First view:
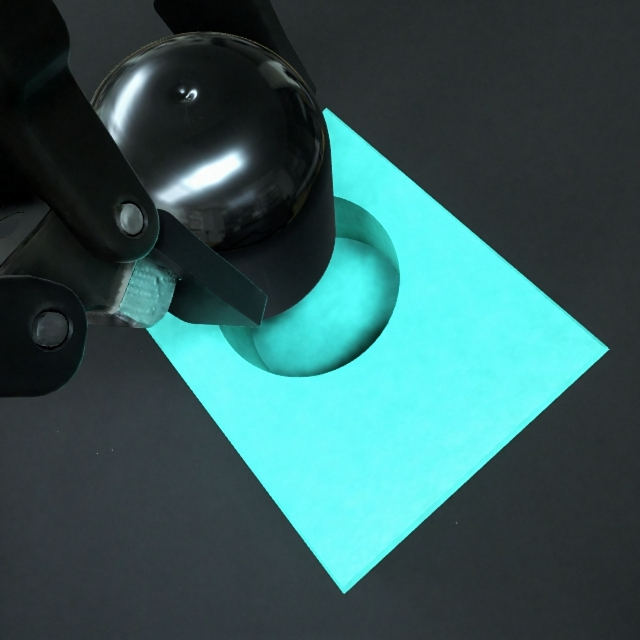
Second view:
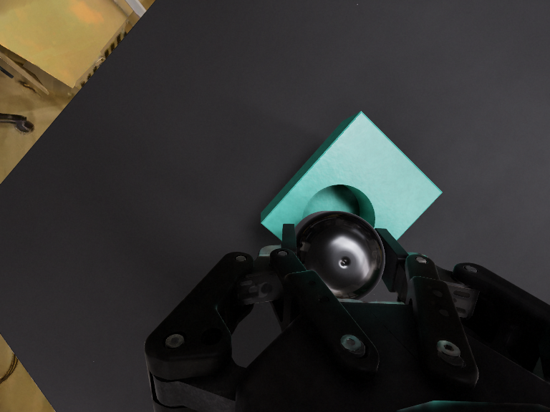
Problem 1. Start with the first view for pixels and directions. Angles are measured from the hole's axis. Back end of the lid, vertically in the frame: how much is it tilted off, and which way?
3°, up
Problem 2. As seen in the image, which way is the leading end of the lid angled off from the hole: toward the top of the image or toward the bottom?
bottom
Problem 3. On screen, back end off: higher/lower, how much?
Higher, 3°
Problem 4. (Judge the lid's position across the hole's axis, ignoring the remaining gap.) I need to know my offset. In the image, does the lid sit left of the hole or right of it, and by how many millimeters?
Left of it, 15.8 mm
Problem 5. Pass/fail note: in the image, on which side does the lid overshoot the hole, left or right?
Left
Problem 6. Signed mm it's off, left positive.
15.8 mm
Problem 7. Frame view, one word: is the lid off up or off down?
up
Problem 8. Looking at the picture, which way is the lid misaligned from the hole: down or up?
Up
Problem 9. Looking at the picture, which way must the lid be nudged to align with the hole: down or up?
Down
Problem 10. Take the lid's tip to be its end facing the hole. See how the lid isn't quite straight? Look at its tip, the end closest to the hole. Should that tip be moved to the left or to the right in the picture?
Right
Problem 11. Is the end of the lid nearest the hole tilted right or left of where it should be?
left
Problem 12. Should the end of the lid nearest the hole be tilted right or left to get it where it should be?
right
